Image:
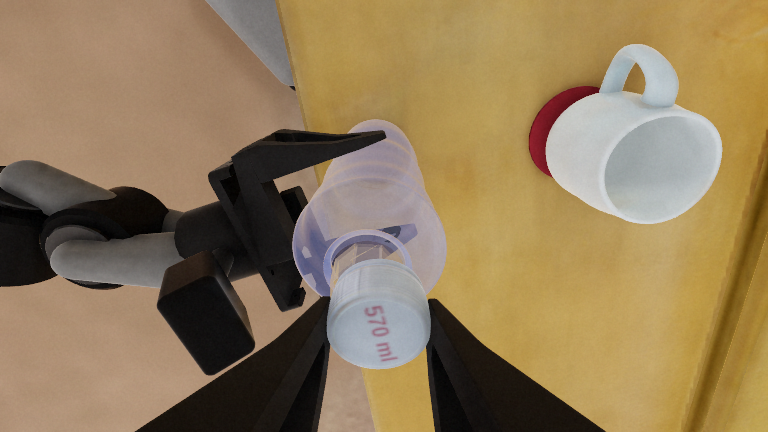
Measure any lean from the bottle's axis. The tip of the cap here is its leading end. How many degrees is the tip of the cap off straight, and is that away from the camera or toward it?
4°, toward the camera

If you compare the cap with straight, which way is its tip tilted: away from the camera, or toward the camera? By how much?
Toward the camera, 4 degrees

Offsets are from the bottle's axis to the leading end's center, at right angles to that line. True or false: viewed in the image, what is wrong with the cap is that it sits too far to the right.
True

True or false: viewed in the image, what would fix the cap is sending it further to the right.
False

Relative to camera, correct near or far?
Far
